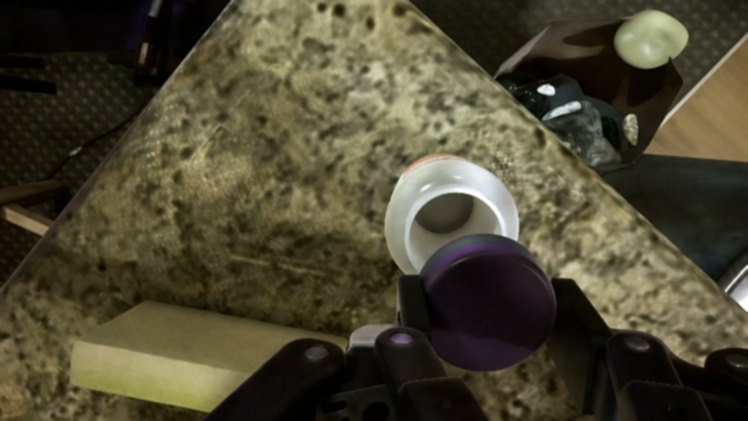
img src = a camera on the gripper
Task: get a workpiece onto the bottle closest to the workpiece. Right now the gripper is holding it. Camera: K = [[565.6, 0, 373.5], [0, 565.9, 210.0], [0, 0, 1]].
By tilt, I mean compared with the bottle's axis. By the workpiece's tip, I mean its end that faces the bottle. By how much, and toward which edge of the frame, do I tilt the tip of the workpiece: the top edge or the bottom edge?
12.2° toward the bottom edge

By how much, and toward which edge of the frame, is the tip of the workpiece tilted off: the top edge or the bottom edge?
12.2° toward the top edge

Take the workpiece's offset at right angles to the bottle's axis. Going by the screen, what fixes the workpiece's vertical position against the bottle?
Bring it higher

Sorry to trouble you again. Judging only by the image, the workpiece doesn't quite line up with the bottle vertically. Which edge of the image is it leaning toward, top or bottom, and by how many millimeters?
Bottom, 13.3 mm

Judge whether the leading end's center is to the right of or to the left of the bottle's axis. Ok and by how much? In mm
6.3 mm right

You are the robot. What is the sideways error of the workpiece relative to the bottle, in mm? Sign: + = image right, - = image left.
+6.3 mm

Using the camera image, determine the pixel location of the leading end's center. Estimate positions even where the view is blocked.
(479, 292)

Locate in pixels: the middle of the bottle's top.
(455, 238)

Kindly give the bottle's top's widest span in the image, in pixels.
103

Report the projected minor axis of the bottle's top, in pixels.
99

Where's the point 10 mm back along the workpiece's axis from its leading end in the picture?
(485, 309)

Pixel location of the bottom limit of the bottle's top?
(454, 288)

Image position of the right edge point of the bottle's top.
(507, 239)

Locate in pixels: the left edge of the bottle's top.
(404, 237)

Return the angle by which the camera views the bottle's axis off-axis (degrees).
11.1

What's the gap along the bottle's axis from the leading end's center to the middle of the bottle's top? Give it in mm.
Can't tell exactly when looking along the axis: probably 16 to 36 mm. A look from the side would help.

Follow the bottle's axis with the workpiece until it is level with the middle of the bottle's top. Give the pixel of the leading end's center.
(473, 277)
